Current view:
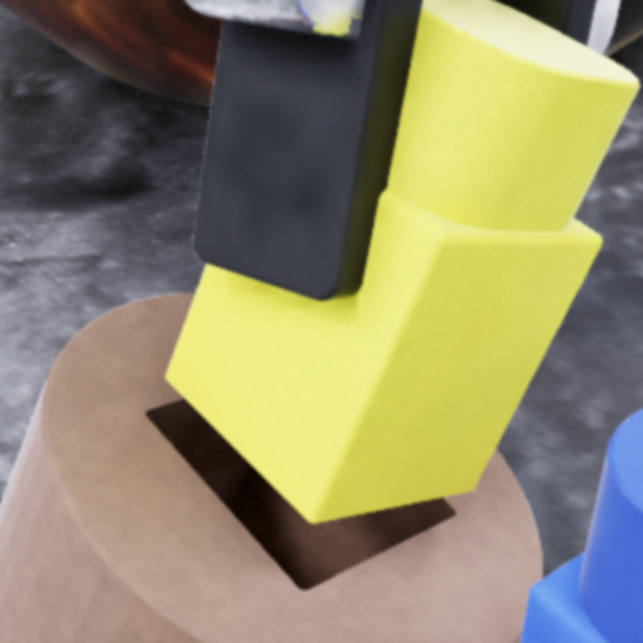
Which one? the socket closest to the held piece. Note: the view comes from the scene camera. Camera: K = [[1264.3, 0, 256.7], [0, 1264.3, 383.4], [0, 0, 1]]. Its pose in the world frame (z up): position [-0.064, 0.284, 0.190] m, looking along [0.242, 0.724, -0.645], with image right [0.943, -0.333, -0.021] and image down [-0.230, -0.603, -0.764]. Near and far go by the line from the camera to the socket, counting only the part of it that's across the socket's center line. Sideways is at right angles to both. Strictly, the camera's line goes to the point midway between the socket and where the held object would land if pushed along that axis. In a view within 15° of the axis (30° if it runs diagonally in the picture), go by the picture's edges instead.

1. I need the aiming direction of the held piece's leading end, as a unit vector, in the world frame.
[-0.40, -0.07, -0.91]

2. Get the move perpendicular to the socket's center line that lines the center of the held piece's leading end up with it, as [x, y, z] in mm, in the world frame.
[-0.1, -0.4, 0.0]

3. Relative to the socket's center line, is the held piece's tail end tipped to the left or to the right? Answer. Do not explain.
left

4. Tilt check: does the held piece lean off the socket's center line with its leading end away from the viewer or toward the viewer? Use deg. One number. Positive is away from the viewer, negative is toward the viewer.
-9

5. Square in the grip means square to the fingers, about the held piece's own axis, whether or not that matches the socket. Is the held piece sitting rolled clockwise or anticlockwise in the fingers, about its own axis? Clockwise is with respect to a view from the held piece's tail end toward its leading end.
clockwise

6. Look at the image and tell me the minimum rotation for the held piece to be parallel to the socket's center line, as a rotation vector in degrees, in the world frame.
[10, -2, -4]

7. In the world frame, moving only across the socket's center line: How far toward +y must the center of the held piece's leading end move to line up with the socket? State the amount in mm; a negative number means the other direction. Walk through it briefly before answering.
Move to the right ≈ 0.2 mm, along [0.69, -0.63, -0.35]
Move away from the viewer ≈ -0.4 mm, along [0.62, 0.77, -0.15]
y: 0.2 × -0.63 + -0.4 × 0.77 = -0.4 mm
Answer: -0.4

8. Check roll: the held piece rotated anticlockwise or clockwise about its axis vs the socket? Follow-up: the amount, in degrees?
clockwise, 7°
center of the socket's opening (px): (304, 464)
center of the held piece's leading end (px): (320, 435)
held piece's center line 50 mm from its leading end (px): (481, 72)
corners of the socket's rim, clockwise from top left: (142, 411), (306, 360), (459, 513), (302, 592)
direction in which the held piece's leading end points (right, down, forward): [-0.34, 0.83, 0.44]
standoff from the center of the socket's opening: 5.1 mm
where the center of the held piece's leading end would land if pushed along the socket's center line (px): (304, 461)
